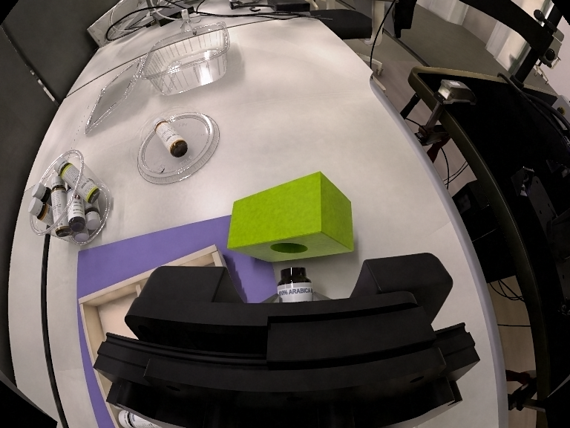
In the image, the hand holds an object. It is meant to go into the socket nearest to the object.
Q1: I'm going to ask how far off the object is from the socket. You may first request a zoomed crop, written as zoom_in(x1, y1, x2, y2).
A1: zoom_in(240, 220, 340, 320)
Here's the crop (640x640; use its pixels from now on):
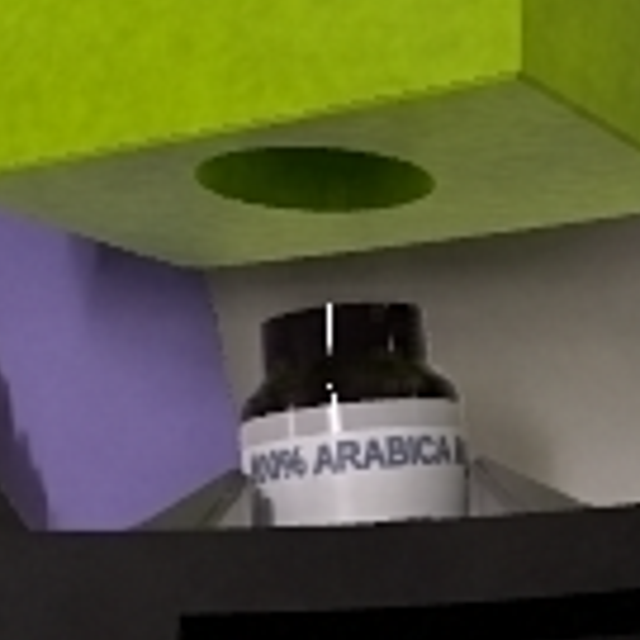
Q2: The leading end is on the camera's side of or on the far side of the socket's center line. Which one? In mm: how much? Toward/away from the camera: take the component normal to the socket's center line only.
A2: camera's side, 3.1 mm
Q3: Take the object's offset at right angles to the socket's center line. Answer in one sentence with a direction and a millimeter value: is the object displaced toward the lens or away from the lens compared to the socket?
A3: It is displaced 3.1 mm toward the lens.
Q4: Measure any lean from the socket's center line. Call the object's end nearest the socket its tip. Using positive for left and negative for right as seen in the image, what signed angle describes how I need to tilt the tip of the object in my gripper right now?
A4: -7.7°
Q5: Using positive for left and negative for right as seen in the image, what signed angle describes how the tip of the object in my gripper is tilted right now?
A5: 7.7°
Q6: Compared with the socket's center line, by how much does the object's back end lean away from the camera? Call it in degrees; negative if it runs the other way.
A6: -1.2
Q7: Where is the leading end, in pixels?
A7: [342, 320]
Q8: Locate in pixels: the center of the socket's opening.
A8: [314, 181]
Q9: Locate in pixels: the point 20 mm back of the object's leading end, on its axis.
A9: [359, 501]
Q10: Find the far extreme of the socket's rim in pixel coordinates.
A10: [314, 211]
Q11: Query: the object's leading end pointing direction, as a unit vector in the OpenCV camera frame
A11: [-0.08, -0.90, 0.42]
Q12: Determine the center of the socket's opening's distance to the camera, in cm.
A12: 17.3 cm
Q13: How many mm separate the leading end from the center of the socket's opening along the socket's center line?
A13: 16.6 mm
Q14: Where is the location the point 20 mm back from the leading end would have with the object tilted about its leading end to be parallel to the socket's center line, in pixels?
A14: [334, 501]
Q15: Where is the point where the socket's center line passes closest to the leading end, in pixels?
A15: [307, 324]
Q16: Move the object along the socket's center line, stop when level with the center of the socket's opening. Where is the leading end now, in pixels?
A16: [348, 175]
